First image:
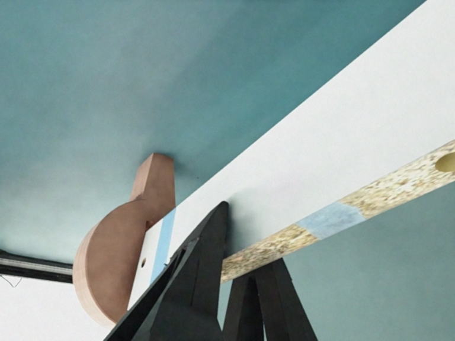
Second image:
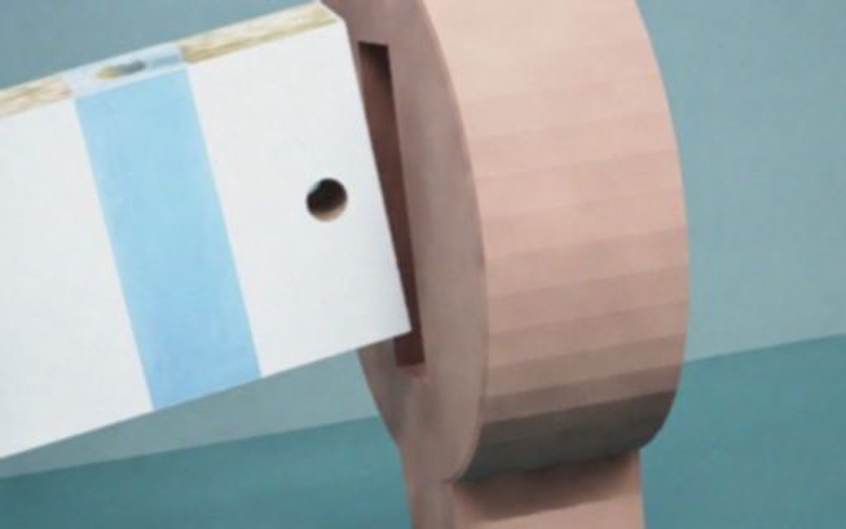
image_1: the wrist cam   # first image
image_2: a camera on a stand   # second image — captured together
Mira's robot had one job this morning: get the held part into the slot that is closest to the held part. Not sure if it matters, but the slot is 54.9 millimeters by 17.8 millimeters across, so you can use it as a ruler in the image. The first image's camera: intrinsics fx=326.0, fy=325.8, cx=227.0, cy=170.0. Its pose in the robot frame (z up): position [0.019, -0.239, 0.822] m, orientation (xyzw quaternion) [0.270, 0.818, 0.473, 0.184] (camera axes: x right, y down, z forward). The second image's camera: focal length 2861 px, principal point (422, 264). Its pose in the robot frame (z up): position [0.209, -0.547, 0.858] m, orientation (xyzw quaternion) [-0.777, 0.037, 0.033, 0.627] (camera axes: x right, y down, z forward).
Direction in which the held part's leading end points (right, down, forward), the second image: [0.93, -0.28, 0.22]
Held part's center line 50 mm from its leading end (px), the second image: (63, 255)
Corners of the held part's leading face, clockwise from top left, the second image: (317, 0), (344, 21), (411, 330), (384, 301)
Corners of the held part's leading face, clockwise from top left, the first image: (146, 232), (165, 239), (150, 315), (127, 309)
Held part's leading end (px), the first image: (148, 271)

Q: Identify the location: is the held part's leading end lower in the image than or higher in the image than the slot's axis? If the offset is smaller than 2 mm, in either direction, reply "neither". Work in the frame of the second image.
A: Higher

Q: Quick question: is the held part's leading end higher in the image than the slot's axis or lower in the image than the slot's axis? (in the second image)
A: Higher
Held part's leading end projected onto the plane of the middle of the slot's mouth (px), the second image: (396, 161)
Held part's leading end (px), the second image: (365, 166)

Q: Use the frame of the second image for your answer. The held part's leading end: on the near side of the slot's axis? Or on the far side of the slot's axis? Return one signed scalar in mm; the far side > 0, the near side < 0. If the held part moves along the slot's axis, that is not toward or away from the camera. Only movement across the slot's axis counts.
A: -6.8

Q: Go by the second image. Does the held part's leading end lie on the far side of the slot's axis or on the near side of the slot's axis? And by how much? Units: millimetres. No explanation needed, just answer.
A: Near side, 6.8 mm
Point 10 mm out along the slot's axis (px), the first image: (160, 258)

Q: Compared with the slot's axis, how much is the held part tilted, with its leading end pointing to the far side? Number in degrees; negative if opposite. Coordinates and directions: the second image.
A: -2.9
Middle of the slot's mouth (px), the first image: (154, 260)
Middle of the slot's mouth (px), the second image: (392, 210)

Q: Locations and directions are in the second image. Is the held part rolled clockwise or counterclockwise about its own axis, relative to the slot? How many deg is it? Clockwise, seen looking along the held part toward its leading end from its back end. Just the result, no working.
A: Clockwise, 10.4 degrees

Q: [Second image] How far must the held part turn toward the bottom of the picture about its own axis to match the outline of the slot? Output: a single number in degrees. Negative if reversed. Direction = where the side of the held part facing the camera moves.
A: -10.4
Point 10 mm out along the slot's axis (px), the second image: (333, 220)
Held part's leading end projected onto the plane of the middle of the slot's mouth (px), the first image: (145, 272)
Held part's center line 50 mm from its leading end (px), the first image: (187, 246)

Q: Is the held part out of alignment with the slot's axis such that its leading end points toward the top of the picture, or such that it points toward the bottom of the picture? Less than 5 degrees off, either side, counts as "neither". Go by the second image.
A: Up

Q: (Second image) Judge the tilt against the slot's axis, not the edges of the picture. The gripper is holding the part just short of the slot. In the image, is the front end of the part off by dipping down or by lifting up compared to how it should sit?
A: up

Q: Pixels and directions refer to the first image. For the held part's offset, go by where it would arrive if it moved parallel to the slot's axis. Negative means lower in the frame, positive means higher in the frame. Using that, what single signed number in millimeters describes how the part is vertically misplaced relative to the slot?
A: -5.2 mm

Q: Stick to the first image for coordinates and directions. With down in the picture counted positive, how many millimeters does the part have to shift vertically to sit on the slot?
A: -5.2 mm
